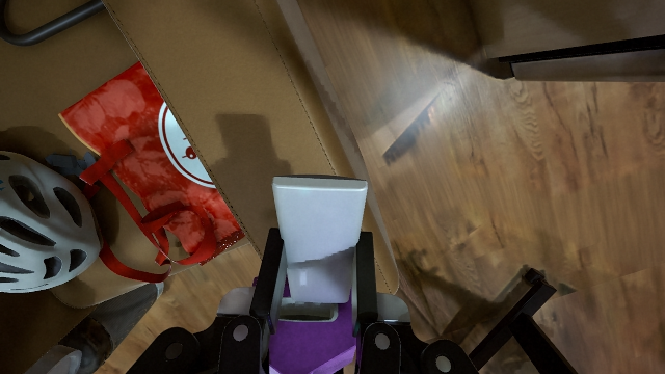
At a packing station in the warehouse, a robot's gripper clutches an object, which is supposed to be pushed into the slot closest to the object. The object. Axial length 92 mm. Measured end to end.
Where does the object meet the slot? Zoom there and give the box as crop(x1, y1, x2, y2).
crop(200, 150, 410, 360)
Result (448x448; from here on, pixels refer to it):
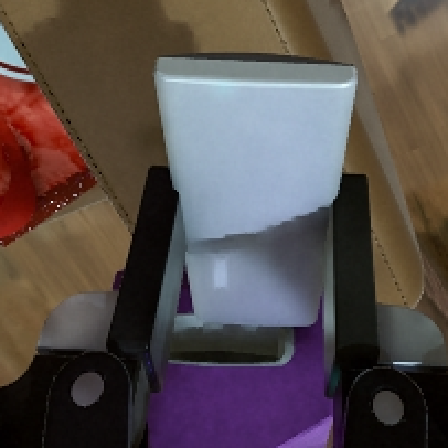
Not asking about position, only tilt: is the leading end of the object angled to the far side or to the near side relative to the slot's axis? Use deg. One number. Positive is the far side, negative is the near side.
+0.2
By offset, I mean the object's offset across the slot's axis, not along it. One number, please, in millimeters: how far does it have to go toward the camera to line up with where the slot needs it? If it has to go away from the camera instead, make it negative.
+3.2 mm
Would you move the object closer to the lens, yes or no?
Yes
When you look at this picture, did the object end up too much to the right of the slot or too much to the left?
right
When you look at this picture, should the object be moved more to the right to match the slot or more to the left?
left
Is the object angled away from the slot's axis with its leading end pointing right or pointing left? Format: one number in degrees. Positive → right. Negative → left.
-0.6
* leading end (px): (256, 312)
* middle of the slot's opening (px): (215, 338)
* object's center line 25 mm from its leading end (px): (255, 267)
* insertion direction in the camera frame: [-0.02, 0.70, 0.71]
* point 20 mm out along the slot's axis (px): (210, 305)
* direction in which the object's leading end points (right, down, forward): [-0.03, 0.70, 0.71]
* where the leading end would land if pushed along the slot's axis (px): (256, 321)
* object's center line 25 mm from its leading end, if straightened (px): (254, 267)
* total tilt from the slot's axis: 0.7°
